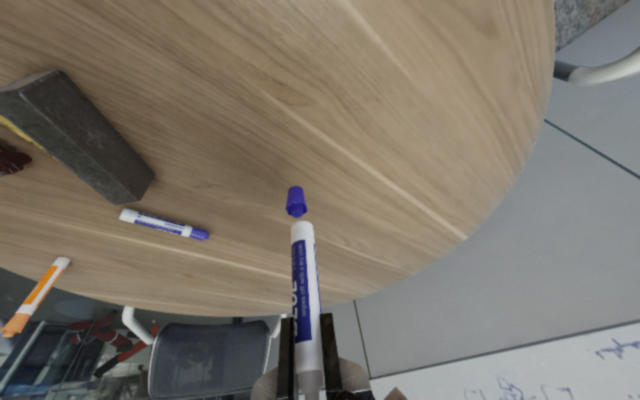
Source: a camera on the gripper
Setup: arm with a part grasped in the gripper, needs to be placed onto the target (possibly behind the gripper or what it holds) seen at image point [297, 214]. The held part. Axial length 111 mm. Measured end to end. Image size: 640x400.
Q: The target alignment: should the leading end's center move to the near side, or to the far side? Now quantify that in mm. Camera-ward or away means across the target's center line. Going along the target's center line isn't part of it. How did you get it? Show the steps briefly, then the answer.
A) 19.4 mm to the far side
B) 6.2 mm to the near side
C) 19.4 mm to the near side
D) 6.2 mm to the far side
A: Leading end at (302, 227), target at (297, 214)
Gap along the axis ≈ 18.6 mm
Pushed straight on, it lands at (300, 209)
Its miss has a component of 4.7 px to the near side
Scale that way ≈ 0.76 px/mm
Offset = 4.7 / 0.76 = 6.2 mm
Final answer: D
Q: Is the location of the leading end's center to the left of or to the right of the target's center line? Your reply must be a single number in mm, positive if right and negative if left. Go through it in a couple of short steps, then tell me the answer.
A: Leading end at (302, 227), target at (297, 214)
Gap along the axis ≈ 18.6 mm
Pushed straight on, it lands at (300, 209)
Its miss has a component of 4.1 px right
Scale that way ≈ 1.17 px/mm
Offset = 4.1 / 1.17 = 3.5 mm
Final answer: 3.5
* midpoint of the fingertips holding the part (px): (308, 326)
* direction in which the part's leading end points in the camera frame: [-0.10, -0.71, 0.70]
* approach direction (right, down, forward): [-0.11, -0.72, 0.68]
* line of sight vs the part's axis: 52°
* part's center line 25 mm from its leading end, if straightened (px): (304, 255)
